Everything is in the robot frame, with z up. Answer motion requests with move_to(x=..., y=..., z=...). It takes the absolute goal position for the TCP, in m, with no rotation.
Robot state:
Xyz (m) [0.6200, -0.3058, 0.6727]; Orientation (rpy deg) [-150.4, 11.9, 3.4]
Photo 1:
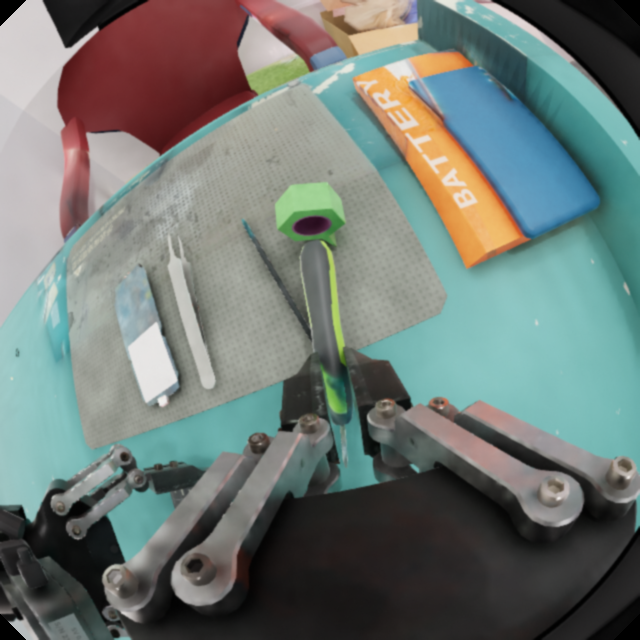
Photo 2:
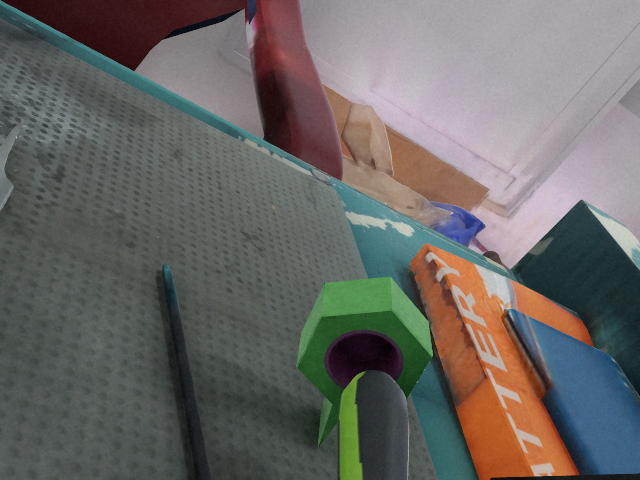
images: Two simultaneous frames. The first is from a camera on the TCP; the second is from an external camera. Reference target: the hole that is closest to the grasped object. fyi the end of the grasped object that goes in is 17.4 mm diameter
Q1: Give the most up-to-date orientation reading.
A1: [-150.4, 11.9, 3.4]

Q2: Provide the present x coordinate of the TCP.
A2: 0.6200
